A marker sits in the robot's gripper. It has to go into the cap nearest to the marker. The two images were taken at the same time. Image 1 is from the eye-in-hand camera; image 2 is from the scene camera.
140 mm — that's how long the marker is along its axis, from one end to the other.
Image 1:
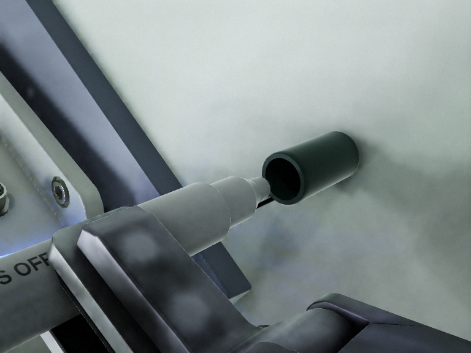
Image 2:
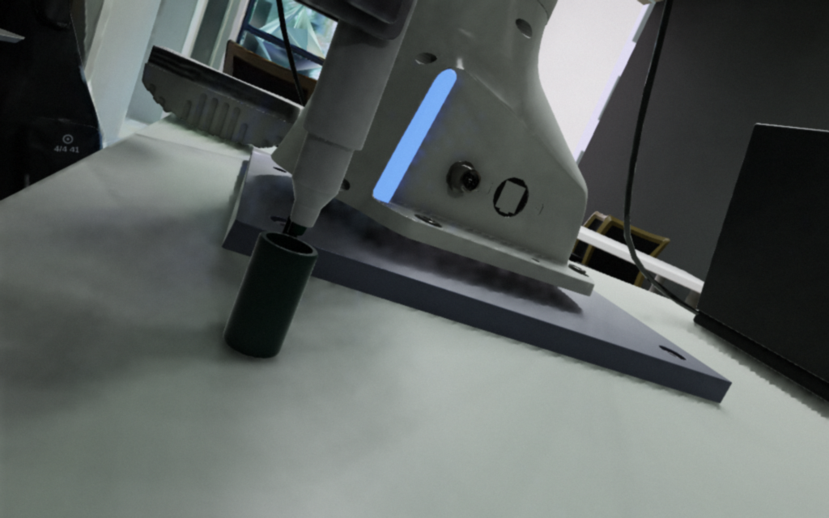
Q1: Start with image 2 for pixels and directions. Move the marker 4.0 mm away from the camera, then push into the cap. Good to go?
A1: Not yet. That move goes the wrong way. Tilt the marker's tail end 5° away from the camera, pivoting on its leading end. Shift the marker 4.0 mm toward the camera. Then slide it straight in.
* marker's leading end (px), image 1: (269, 184)
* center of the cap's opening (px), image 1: (282, 179)
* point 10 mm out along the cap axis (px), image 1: (262, 188)
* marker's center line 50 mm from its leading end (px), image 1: (152, 236)
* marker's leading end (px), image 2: (296, 234)
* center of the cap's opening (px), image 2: (289, 243)
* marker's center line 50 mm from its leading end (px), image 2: (357, 67)
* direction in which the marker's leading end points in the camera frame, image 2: [-0.38, 0.88, 0.27]
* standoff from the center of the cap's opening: 2.2 mm
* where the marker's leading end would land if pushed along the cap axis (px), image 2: (294, 241)
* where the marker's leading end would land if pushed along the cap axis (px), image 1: (273, 182)

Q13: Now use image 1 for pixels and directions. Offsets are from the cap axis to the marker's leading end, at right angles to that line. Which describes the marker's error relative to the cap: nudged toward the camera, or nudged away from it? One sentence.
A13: It's nudged away from the camera.
